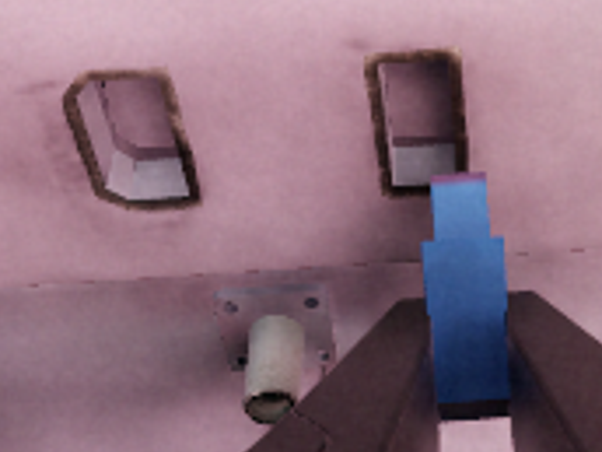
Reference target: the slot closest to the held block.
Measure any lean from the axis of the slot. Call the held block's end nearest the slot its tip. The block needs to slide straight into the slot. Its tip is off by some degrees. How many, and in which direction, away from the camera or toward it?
25 degrees, toward the camera.
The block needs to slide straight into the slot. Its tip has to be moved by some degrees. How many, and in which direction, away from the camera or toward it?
25 degrees, away from the camera.
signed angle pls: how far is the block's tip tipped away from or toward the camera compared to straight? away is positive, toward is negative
-25°
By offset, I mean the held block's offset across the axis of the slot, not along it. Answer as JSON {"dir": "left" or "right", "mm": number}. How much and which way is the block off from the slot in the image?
{"dir": "right", "mm": 4.8}
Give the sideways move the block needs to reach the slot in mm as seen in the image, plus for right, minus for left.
-4.8 mm
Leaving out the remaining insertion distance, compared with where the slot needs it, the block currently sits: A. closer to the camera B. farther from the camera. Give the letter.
B
